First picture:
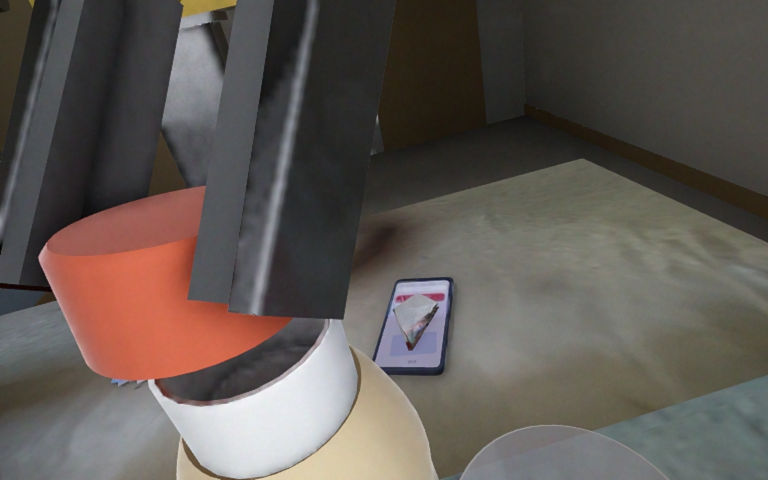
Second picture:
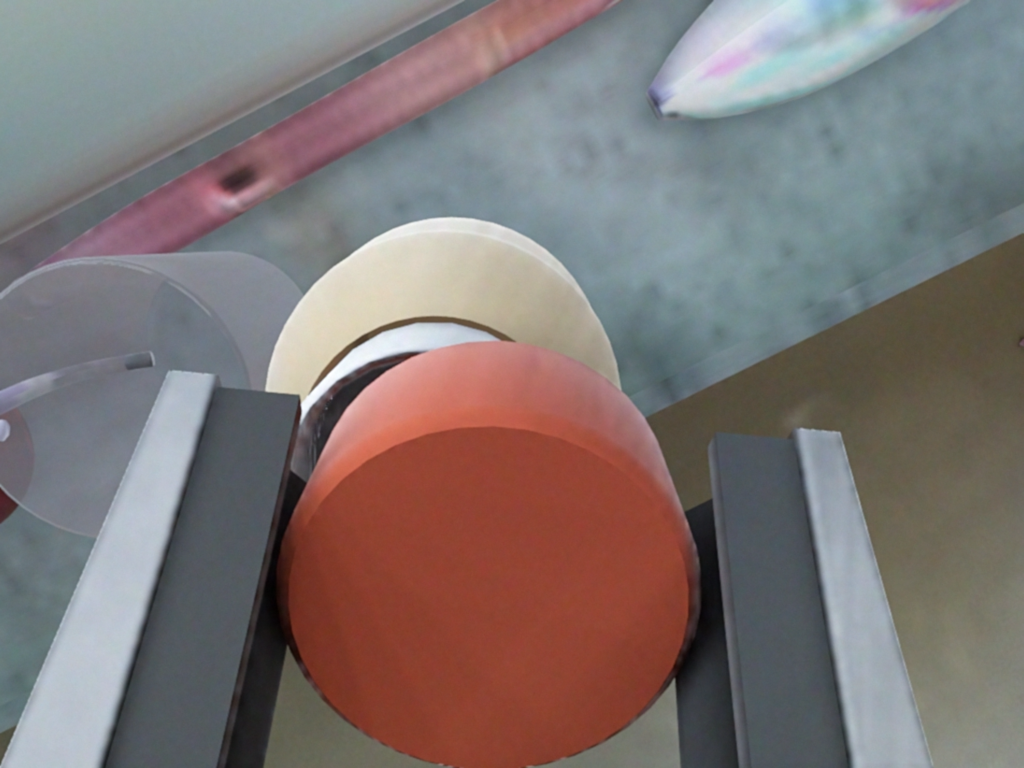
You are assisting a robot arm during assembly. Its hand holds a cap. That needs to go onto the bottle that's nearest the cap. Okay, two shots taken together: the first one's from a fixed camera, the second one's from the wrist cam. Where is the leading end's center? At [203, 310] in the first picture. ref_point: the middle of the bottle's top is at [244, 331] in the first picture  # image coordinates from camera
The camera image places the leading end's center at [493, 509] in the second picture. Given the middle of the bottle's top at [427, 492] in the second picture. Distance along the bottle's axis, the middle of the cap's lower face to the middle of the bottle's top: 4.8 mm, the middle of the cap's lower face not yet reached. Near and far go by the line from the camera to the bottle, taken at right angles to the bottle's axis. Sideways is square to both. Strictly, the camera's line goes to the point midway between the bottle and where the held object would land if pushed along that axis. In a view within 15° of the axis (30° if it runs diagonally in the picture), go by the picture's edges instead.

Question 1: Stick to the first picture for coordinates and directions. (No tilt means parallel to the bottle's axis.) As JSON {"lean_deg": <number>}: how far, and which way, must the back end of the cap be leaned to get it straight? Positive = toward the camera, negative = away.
{"lean_deg": 4}
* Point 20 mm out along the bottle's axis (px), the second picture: [415, 557]

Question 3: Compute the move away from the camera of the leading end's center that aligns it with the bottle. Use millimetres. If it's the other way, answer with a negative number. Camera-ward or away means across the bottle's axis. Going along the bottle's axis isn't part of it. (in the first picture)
-6.0

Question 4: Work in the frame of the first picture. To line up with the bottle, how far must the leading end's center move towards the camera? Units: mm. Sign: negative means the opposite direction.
6.0
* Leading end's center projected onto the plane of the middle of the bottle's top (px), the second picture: [492, 495]
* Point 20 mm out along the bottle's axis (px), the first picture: [202, 243]
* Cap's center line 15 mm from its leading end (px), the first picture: [180, 238]
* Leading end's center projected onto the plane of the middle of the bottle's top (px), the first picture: [213, 328]

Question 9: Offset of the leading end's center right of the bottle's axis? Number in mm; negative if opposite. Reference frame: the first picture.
-4.8

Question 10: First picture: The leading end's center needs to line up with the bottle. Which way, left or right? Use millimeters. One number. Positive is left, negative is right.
-4.8
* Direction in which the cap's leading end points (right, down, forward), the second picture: [0.00, -0.34, 0.94]

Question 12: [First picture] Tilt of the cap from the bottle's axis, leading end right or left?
Left

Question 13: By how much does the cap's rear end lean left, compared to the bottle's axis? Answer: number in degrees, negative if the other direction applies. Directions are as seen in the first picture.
-8

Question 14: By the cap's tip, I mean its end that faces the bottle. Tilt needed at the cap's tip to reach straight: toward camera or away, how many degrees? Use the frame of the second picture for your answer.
Away, 9°

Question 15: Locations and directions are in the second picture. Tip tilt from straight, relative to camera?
9° toward the camera.
